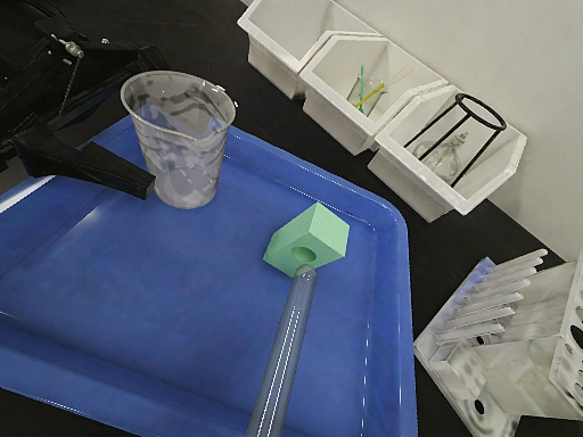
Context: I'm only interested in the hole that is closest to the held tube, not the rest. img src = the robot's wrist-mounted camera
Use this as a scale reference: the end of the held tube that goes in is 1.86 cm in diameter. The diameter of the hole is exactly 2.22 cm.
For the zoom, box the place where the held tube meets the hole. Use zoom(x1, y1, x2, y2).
zoom(240, 230, 390, 380)
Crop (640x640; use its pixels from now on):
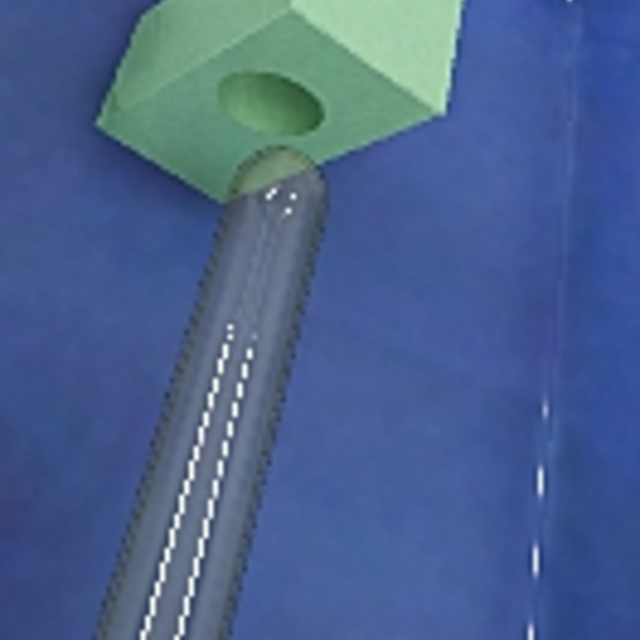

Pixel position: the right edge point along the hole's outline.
(323, 120)

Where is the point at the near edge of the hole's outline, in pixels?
(277, 74)

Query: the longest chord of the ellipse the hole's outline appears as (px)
111 px

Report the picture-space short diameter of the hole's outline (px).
58 px

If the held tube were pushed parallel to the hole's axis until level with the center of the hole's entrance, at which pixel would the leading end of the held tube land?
(301, 114)

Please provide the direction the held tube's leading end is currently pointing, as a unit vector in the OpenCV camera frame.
[0.27, -0.73, 0.63]

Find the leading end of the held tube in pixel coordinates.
(290, 154)

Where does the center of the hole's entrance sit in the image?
(269, 104)

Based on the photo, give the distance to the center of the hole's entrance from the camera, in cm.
20.2 cm

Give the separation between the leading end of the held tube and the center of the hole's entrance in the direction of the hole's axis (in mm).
9.4 mm
